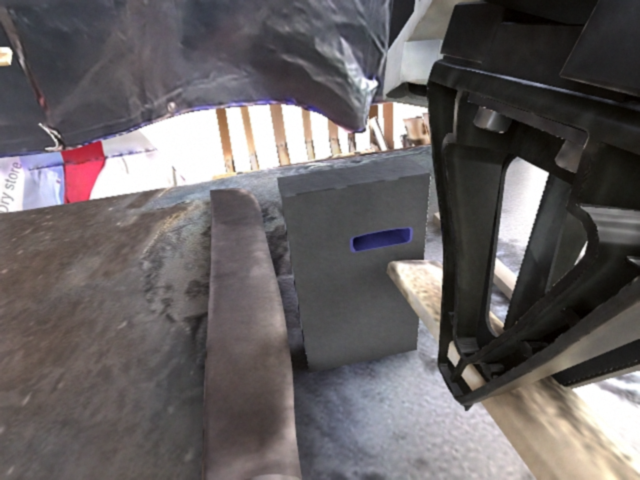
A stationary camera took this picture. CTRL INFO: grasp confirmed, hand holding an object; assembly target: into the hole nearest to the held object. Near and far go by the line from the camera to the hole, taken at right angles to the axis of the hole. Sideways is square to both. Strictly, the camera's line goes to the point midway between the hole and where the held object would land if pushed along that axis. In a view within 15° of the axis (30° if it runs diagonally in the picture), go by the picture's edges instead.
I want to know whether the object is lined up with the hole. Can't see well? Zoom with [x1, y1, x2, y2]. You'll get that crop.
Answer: [300, 200, 580, 480]
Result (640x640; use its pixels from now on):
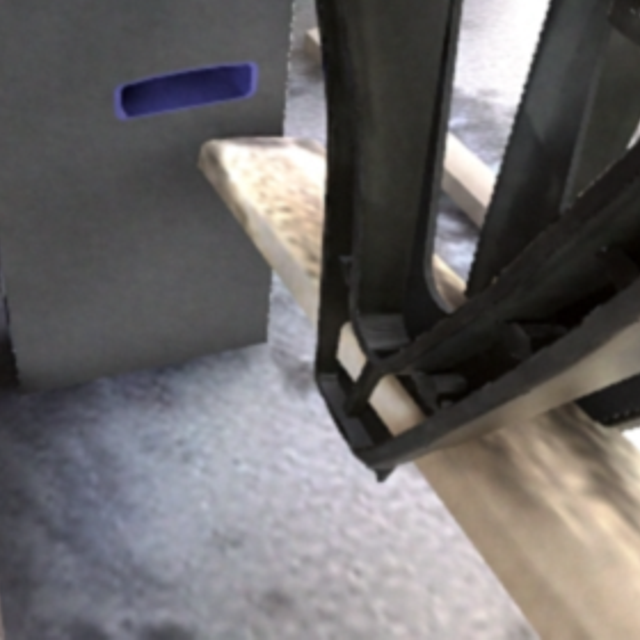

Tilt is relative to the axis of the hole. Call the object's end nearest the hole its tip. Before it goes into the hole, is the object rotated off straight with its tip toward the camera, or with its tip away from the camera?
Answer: It's rotated with its tip away from the camera.

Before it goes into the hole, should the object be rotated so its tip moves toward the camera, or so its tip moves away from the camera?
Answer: It should be rotated so its tip moves toward the camera.

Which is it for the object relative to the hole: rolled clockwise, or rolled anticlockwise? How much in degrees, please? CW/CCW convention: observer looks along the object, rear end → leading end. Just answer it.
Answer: 11.6° clockwise

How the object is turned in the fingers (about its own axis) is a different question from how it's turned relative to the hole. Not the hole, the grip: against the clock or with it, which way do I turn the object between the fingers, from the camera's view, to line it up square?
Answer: with

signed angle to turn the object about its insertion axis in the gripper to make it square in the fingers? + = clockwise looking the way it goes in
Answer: +3.4°

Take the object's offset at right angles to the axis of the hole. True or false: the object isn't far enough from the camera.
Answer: False

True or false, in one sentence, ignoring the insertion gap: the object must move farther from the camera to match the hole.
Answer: False, it must not move farther from the camera.
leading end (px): (258, 152)
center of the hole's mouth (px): (186, 89)
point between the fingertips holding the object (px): (422, 410)
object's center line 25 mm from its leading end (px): (334, 238)
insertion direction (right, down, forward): [-0.18, -0.49, 0.85]
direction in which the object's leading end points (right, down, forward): [-0.20, -0.43, 0.88]
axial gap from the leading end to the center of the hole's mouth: 4.9 mm
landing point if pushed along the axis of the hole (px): (247, 137)
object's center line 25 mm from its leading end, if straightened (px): (330, 247)
